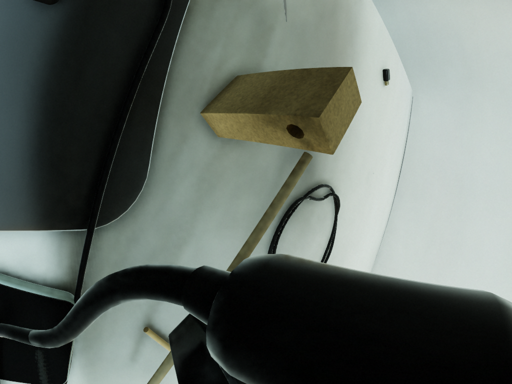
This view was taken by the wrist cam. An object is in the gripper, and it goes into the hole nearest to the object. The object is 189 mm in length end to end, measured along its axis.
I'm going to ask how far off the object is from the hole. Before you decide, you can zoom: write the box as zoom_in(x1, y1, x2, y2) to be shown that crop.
zoom_in(260, 120, 370, 230)
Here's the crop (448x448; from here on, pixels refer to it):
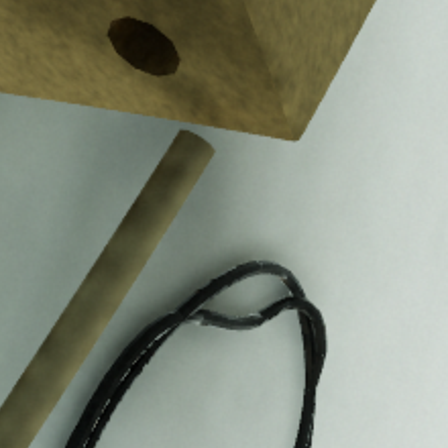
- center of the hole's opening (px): [143, 47]
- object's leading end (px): [197, 141]
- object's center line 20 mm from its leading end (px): [91, 308]
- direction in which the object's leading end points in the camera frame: [0.55, -0.84, 0.04]
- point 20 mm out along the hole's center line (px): [38, 195]
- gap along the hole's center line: 0.4 cm
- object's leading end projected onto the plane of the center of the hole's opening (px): [213, 116]
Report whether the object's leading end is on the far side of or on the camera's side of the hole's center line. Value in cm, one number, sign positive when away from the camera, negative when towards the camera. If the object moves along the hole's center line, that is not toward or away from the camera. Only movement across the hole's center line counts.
0.3
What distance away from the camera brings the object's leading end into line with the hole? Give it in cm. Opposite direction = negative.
-0.3
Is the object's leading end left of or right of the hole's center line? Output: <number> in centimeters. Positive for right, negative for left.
1.0
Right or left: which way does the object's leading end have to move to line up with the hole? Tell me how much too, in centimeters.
1.0 cm left
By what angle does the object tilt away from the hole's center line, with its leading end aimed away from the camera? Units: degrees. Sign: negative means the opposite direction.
-15.3
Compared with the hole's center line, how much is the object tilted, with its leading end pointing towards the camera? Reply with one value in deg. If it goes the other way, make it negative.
15.3
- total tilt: 15.4 degrees
